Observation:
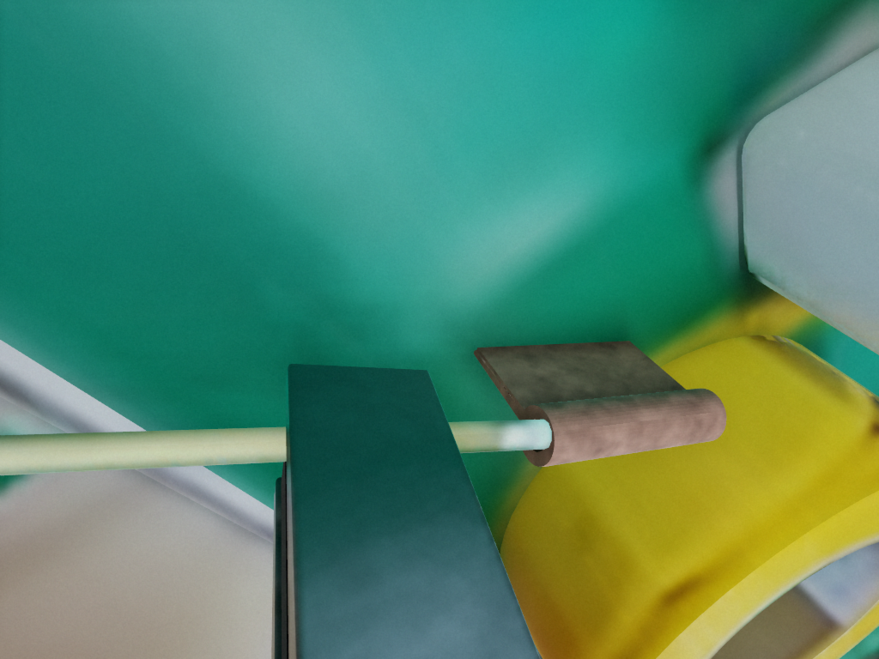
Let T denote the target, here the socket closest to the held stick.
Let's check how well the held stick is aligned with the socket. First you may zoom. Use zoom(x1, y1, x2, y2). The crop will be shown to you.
zoom(450, 370, 600, 520)
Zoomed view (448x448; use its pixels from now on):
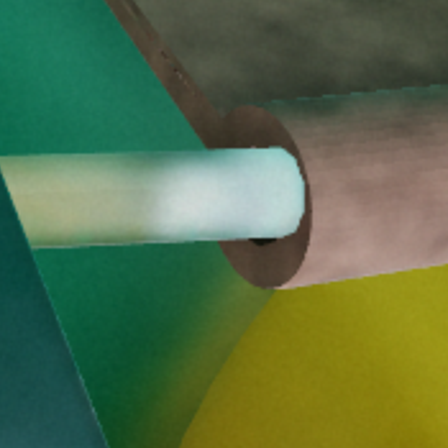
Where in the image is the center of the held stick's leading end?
(281, 192)
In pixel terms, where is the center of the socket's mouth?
(256, 196)
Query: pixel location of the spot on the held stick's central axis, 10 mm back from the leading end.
(133, 198)
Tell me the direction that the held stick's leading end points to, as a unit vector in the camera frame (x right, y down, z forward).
[0.94, 0.03, 0.34]
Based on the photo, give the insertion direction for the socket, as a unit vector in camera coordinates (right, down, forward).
[0.90, -0.03, 0.44]
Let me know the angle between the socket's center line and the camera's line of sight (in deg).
56
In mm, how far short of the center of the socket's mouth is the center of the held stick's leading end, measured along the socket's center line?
2 mm
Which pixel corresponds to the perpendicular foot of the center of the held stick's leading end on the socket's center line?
(235, 199)
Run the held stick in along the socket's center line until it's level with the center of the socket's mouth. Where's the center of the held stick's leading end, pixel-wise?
(302, 189)
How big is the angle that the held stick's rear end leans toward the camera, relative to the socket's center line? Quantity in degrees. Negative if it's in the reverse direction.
-5
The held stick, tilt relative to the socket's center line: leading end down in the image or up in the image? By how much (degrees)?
4° down
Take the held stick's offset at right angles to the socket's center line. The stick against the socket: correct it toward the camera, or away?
away
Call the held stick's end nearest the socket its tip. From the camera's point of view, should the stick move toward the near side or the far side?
Toward the far side.
